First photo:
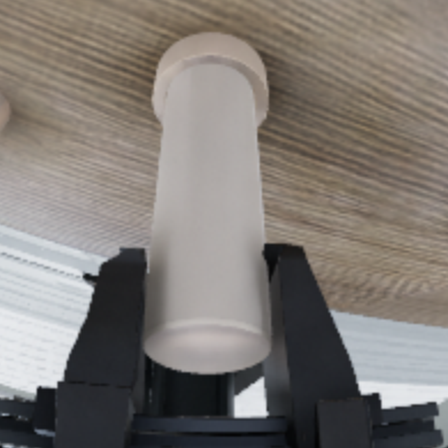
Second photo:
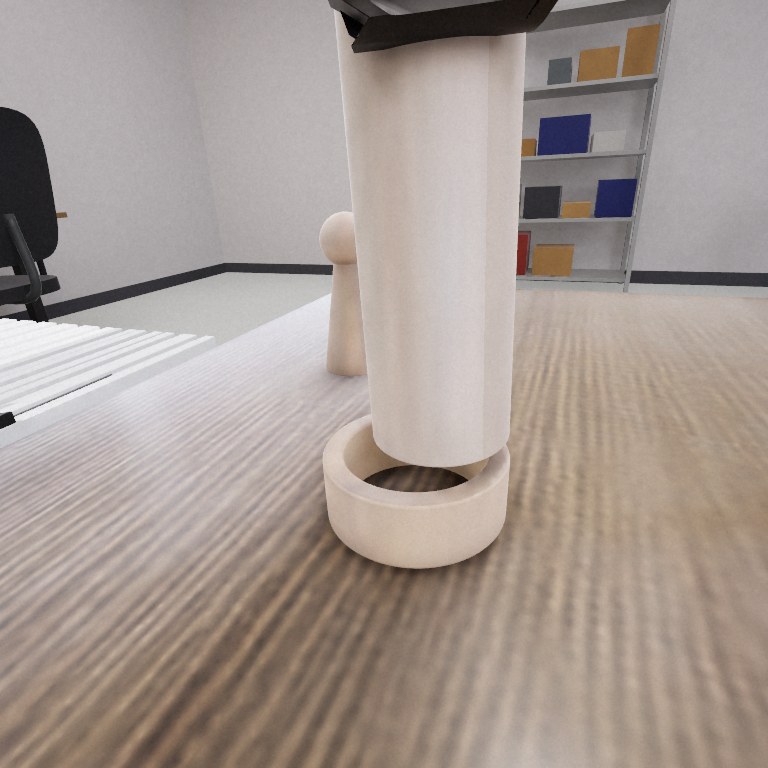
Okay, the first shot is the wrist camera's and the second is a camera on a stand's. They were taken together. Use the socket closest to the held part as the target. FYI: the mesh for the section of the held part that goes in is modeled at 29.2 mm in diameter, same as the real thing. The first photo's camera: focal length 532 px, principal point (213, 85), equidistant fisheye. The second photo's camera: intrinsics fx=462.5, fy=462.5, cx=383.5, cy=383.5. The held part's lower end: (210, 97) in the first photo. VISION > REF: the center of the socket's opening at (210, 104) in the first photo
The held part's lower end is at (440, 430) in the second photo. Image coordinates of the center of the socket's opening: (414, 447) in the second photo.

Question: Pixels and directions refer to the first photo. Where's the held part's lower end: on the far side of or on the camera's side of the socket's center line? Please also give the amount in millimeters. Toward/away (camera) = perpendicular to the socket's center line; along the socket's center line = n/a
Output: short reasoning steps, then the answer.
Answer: The first photo: leading end at (210, 97), socket at (210, 104)
The second photo: leading end at (440, 430), socket at (414, 447)
Let g be the gap along the axis, d the offset away from the first photo's camera, and s the offset to the right in the first photo
s ≈ -0.3 mm
In the first photo it looks -2.1 mm out along the axis: 0.62 g + 0.79 d = -2.1
In the second photo it looks 3.6 mm out along the axis: 0.86 g - 0.05 d - 0.51 s = 3.6
Solving: g = 3.7 mm, d = -5.6 mm
Answer: camera's side, 5.6 mm
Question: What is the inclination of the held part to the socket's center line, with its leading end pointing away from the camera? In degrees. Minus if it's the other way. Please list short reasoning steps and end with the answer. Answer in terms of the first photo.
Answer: If it were straight, the held part would be seen about 37° from end-on
It's seen about 39° from end-on
Its rear end leans 39 - 37 = 2° away from the camera, so its leading end points towards the camera
Answer: -2
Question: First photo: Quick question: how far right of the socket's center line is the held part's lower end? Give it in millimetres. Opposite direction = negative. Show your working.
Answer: Leading end at (210, 97), socket at (210, 104)
Gap along the axis ≈ 3.7 mm
Pushed straight in, it lands at (210, 91)
Its miss has a component of 0.7 px left
Scale that way ≈ 2.9 px/mm
Offset = 0.7 / 2.9 = 0.2 mm
Answer: -0.2
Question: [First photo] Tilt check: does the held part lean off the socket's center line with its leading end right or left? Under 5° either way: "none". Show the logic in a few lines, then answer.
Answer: Leading end at (210, 97)
50 mm back along its center line: (208, 216)
If it were straight, that would be at (207, 212)
The difference has a component of 0.7 px right
At about 3.76 px/mm, that's 0.7 / 3.76 = 0.2 mm
Its rear end leans asin(0.2 / 50) = 0° that way
Answer: none
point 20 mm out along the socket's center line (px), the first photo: (210, 142)
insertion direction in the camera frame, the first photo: [0.01, -0.59, 0.81]
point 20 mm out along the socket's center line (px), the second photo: (413, 361)
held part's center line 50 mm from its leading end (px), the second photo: (432, 180)
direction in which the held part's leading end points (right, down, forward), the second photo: [0.07, 0.92, 0.40]
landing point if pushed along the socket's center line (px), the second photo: (439, 445)
